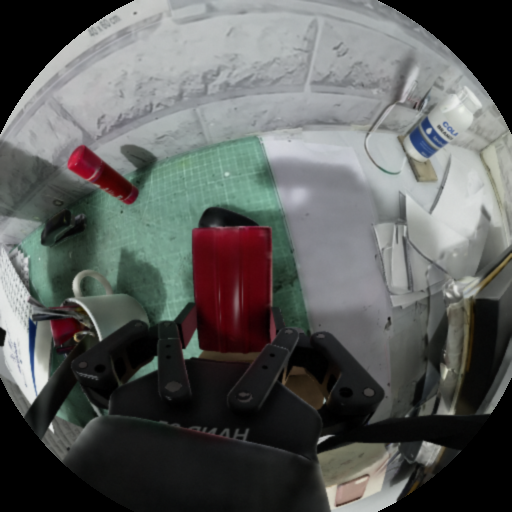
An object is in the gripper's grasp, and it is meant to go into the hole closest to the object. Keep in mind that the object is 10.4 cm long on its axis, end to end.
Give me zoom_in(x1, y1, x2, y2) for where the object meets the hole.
zoom_in(160, 220, 340, 400)
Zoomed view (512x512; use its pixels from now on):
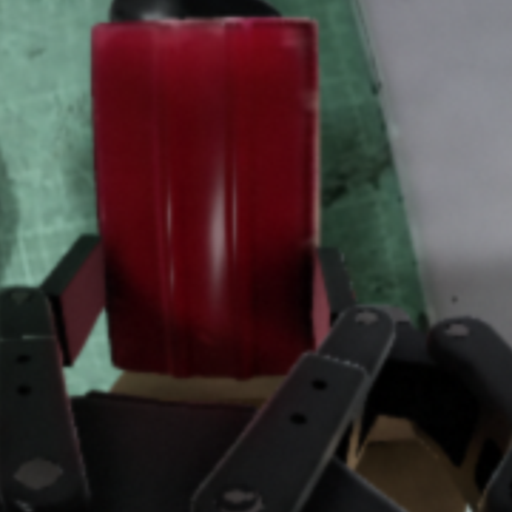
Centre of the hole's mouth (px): (261, 403)
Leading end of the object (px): (212, 376)
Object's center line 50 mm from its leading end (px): (204, 218)
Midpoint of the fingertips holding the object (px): (210, 265)
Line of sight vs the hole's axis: 65°
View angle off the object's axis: 59°
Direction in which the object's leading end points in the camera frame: [0.01, 1.00, 0.05]
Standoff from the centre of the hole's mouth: 8.1 mm
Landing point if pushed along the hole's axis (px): (214, 400)
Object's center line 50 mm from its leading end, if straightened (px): (203, 213)
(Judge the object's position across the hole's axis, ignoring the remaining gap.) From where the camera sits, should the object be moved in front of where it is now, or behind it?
in front
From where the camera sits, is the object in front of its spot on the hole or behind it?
behind
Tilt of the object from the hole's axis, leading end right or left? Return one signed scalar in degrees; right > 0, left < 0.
-1
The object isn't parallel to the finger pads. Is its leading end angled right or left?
Right
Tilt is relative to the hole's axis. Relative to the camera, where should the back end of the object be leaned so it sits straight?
Away from the camera
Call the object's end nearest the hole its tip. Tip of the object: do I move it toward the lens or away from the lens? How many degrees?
Toward the lens, 9°
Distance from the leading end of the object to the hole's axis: 14.4 mm
